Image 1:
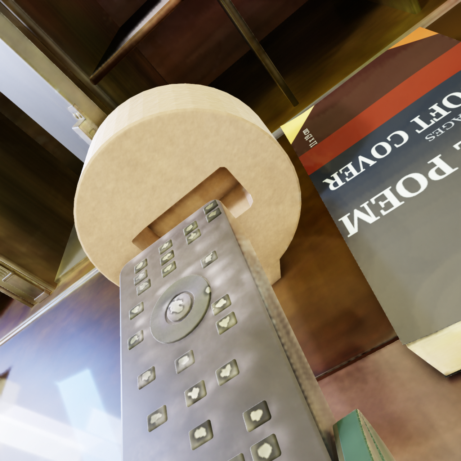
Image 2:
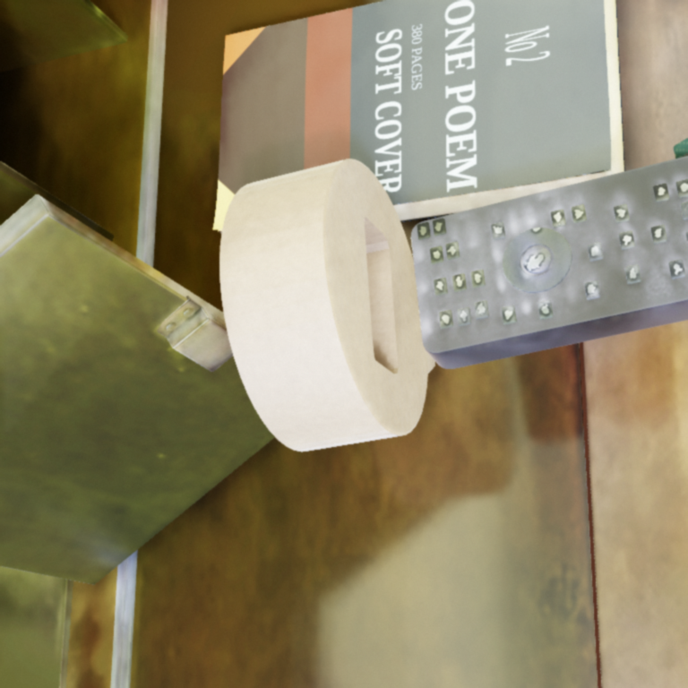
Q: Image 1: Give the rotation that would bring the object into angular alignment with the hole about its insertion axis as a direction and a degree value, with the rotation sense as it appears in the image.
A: anticlockwise 3 deg
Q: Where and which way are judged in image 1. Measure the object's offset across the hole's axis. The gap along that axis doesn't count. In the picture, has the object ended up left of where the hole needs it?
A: Yes
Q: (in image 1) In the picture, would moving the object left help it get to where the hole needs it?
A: No
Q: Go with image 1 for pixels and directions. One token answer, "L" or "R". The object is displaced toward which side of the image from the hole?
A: L
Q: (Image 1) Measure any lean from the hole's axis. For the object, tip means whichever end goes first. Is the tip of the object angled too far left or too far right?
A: Too far left
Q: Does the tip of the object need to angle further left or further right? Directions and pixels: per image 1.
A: Further right
